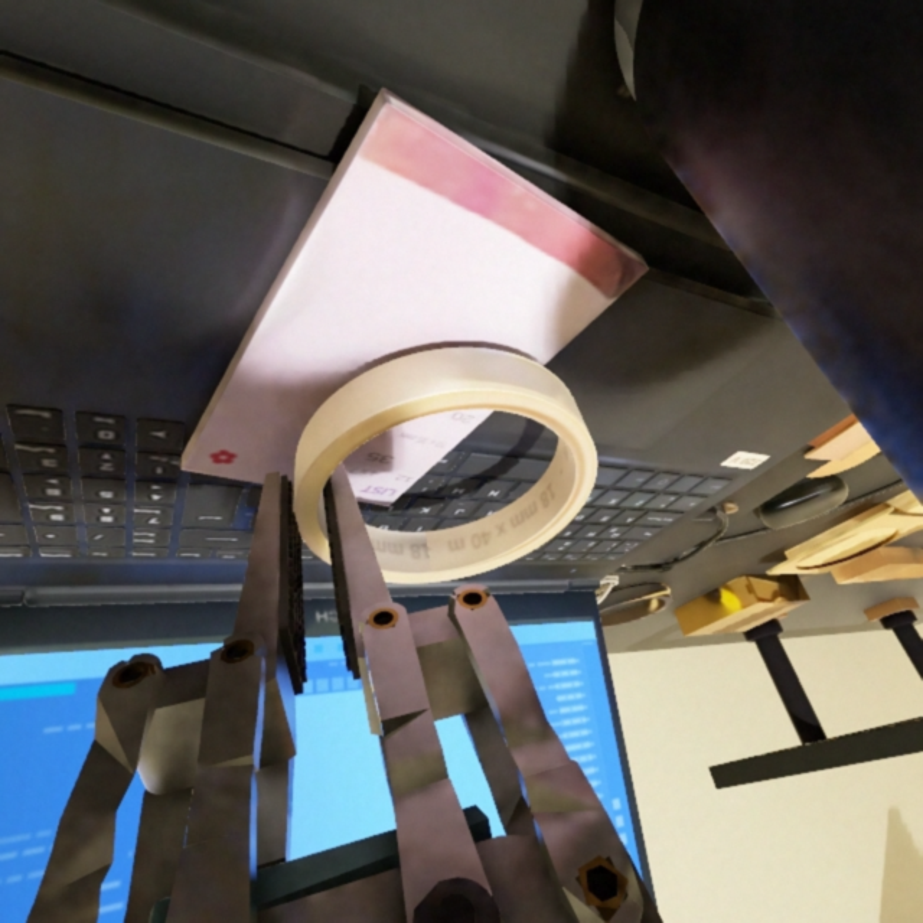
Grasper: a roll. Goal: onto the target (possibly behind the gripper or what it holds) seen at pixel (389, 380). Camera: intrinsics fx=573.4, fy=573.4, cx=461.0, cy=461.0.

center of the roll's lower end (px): x=440, y=460
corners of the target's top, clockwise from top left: x=387, y=93, x=651, y=269, x=390, y=507, x=174, y=471
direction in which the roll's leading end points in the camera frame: [-0.16, -0.72, 0.67]
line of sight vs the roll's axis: 47.3°
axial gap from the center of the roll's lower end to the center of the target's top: 13.1 mm
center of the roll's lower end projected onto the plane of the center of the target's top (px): x=434, y=430

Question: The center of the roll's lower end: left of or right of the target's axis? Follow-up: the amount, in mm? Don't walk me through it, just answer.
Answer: 11.5 mm right

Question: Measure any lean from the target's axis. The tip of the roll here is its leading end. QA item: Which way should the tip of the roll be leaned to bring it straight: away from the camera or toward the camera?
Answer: The tip should be leaned 10.9° toward the camera.

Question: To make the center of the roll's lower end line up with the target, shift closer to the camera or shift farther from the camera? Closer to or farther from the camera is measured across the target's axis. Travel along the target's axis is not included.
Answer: closer

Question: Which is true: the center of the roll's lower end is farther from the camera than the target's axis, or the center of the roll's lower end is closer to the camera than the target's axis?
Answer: farther

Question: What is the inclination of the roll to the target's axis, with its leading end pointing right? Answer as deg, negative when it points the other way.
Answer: 1.2

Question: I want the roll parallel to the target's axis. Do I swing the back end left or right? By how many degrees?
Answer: 1.2° right
